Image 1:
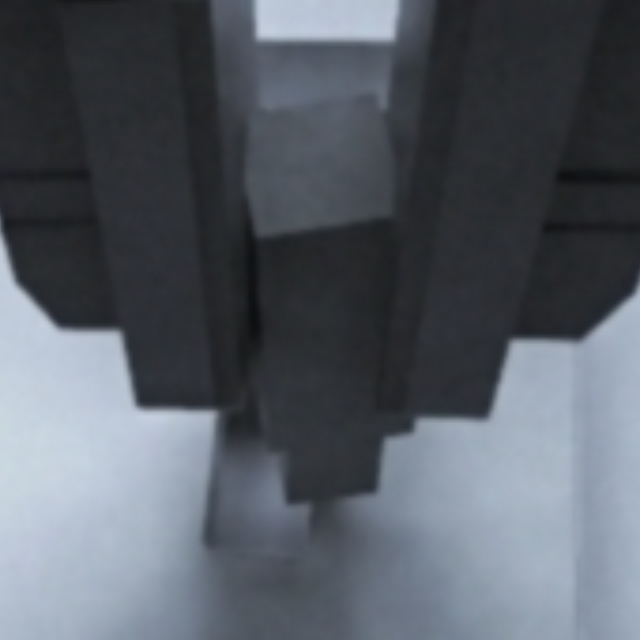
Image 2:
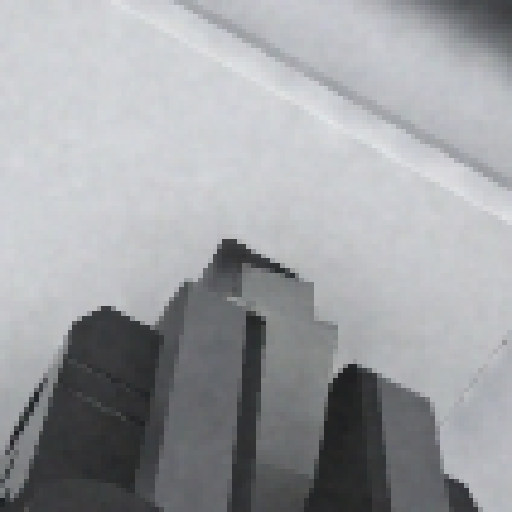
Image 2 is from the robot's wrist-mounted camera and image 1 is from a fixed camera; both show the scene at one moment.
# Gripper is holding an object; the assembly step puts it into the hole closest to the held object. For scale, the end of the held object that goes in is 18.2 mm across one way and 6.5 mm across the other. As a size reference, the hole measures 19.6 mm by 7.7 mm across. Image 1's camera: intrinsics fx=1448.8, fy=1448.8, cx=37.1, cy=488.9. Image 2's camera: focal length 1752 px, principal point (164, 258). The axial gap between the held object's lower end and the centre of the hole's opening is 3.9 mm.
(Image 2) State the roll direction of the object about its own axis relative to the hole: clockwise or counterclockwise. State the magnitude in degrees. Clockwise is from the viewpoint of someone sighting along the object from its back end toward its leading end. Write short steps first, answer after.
Across its leading end, its midline runs from (213, 352) to (283, 372)
Matched to the hole, that would run from (216, 345) to (279, 379)
So it's rolled about 14° counterclockwise
So: Counterclockwise, 14°

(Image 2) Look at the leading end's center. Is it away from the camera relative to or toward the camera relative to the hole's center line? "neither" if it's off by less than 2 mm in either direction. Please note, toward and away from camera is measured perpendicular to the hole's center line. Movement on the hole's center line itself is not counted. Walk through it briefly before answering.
Image 2: leading end at (248, 362), hole at (208, 341)
Image 1: leading end at (310, 392), hole at (264, 437)
Let g be the gap along the axis, d the offset away from image 2's camera, and s the offset to the right in image 2
s ≈ 3.7 mm
In image 2 it looks 1.5 mm out along the axis: 0.45 g + 0.89 d - 0.02 s = 1.5
In image 1 it looks 3.3 mm out along the axis: 0.5 g - 0.81 d + 0.31 s = 3.3
Solving: g = 3.9 mm, d = -0.2 mm
So: neither

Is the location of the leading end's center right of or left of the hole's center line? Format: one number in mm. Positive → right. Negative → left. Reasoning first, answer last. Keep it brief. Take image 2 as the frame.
Leading end at (248, 362), hole at (208, 341)
Gap along the axis ≈ 3.9 mm
Pushed straight in, it lands at (249, 342)
Its miss has a component of 40.8 px right
Scale that way ≈ 11.05 px/mm
Offset = 40.8 / 11.05 = 3.7 mm
So: 3.7
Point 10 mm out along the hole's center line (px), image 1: (263, 366)
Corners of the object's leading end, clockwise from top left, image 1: (247, 300), (331, 287), (378, 492), (286, 505)
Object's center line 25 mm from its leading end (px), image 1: (317, 169)
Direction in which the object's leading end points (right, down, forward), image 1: [0.15, 0.47, 0.87]
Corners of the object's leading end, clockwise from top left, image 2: (242, 263), (314, 283), (253, 456), (185, 437)
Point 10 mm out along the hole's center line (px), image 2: (203, 393)
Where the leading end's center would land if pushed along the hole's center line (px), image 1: (308, 419)
